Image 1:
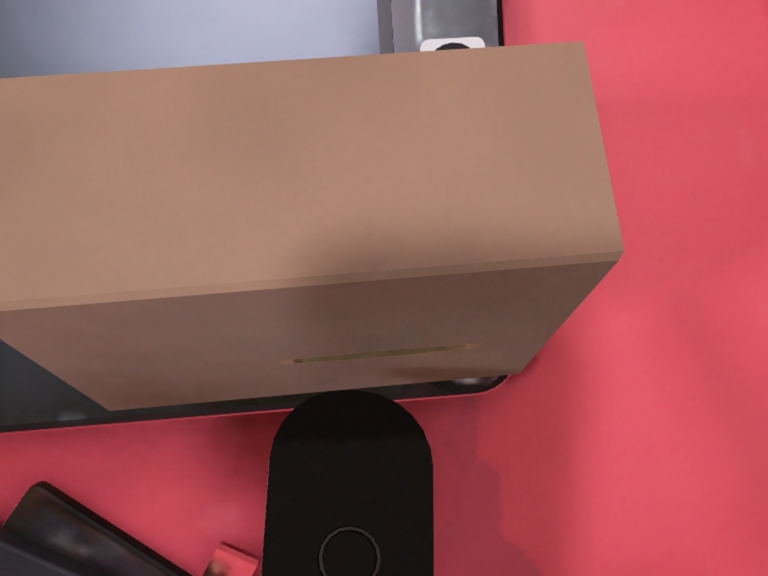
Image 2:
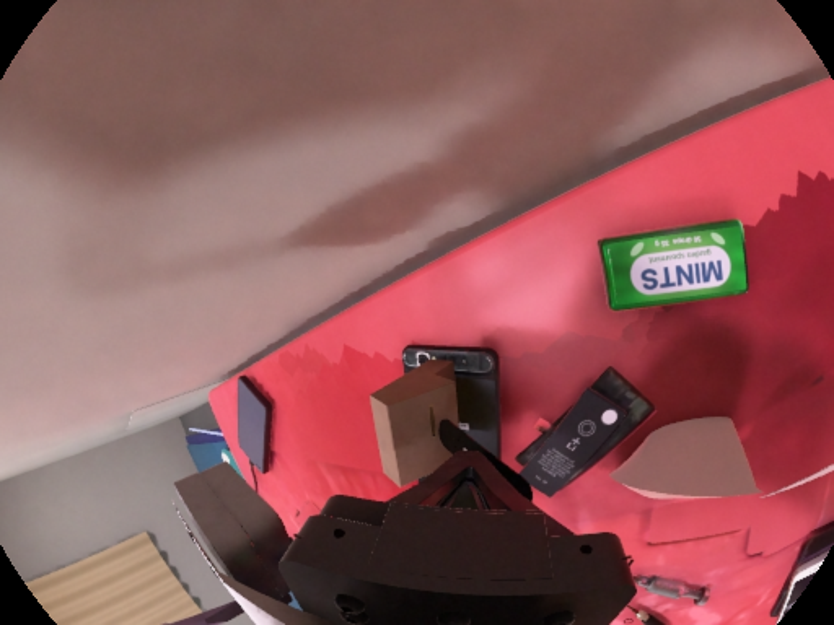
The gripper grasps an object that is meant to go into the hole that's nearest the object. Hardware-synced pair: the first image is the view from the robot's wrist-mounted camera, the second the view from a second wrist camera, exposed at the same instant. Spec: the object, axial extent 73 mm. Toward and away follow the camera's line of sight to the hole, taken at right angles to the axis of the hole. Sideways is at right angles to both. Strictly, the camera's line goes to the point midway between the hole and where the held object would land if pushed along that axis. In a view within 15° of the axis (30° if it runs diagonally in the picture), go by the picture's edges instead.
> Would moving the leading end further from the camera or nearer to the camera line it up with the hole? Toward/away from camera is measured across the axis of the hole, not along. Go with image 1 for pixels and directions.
nearer
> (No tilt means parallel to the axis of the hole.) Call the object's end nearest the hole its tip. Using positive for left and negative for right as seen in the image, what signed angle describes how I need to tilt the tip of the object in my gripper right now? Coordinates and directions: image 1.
7°
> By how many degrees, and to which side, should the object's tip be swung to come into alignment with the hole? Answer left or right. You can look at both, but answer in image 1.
7 degrees, left
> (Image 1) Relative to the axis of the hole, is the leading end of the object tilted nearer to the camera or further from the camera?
further
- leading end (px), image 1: (354, 391)
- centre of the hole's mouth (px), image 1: (380, 354)
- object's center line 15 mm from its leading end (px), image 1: (349, 531)
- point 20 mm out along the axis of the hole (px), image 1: (399, 543)
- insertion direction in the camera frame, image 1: [-0.10, -0.95, 0.30]
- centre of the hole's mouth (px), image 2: (432, 421)
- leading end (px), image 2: (439, 427)
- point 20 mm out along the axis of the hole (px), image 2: (455, 433)
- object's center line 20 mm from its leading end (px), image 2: (459, 444)
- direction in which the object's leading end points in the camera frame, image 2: [-0.47, -0.19, 0.86]
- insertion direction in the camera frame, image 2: [-0.55, -0.05, 0.84]
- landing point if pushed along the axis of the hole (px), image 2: (436, 425)
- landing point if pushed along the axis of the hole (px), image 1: (351, 360)
